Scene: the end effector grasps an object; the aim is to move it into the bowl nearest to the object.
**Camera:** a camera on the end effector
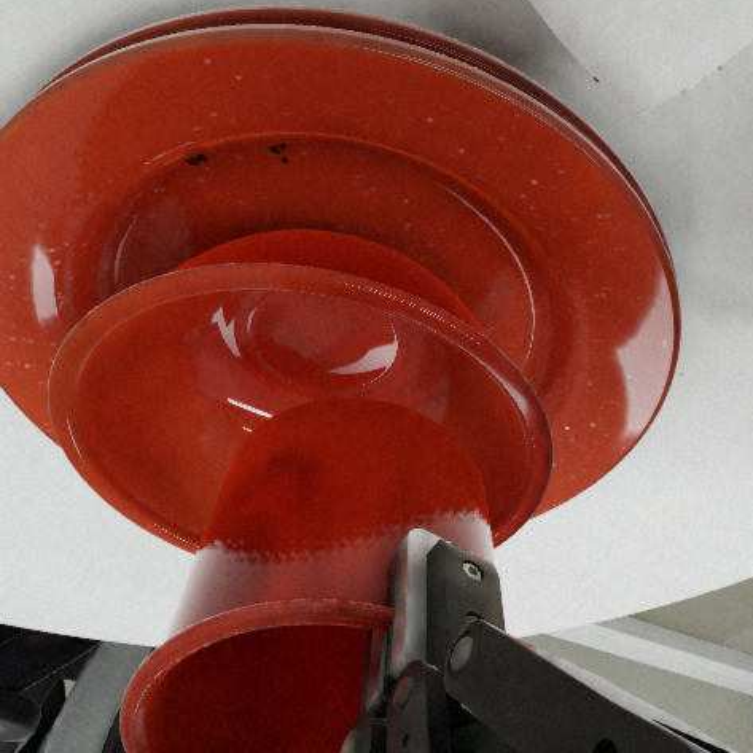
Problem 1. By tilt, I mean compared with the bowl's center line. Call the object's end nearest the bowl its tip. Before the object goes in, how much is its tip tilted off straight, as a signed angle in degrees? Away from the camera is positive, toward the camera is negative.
+14°
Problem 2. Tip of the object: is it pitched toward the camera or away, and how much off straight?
Away, 14°
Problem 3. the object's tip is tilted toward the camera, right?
no
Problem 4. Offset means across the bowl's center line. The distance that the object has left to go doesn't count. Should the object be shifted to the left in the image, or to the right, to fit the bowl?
It should be shifted to the left.
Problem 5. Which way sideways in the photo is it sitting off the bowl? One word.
right
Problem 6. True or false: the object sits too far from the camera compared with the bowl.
False
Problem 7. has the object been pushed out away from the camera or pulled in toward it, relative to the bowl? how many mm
pulled in toward the camera, 13.5 mm
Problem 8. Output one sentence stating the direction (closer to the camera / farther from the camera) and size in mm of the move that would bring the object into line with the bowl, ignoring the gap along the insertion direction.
Move it 13.5 mm farther from the camera.
